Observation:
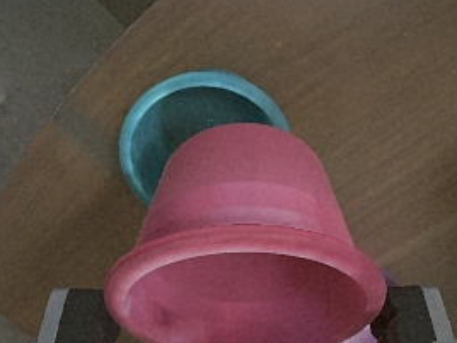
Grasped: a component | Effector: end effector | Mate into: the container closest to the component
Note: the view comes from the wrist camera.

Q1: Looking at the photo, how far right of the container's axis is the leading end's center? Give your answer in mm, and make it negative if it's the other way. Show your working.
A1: Leading end at (243, 187), container at (204, 159)
Gap along the axis ≈ 36.6 mm
Pushed straight in, it lands at (242, 139)
Its miss has a component of 36.4 px right
Scale that way ≈ 2.43 px/mm
Offset = 36.4 / 2.43 = 15.0 mm
Answer: 15.0
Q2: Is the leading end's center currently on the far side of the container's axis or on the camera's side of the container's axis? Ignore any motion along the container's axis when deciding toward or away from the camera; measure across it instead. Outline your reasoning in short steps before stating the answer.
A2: Leading end at (243, 187), container at (204, 159)
Gap along the axis ≈ 36.6 mm
Pushed straight in, it lands at (242, 139)
Its miss has a component of 23.2 px towards the camera
Scale that way ≈ 2.16 px/mm
Offset = 23.2 / 2.16 = 10.7 mm
Answer: camera's side
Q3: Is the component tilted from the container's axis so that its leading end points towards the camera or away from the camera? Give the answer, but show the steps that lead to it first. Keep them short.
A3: Leading end at (243, 187)
30 mm back along its center line: (244, 266)
If it were straight, that would be at (245, 249)
The difference has a component of 18.9 px away from the camera
At about 2.77 px/mm, that's 18.9 / 2.77 = 6.8 mm
Its back end leans asin(6.8 / 30) = 13° that way, so its leading end points towards the camera
Answer: towards
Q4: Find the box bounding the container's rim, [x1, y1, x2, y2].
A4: [130, 86, 280, 220]
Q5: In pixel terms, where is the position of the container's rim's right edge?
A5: (280, 165)
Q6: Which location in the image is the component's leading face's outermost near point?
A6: (253, 120)
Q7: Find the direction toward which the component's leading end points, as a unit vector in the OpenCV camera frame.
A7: [-0.02, -0.81, 0.59]
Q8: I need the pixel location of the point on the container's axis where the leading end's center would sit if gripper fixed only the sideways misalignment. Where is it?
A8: (196, 211)
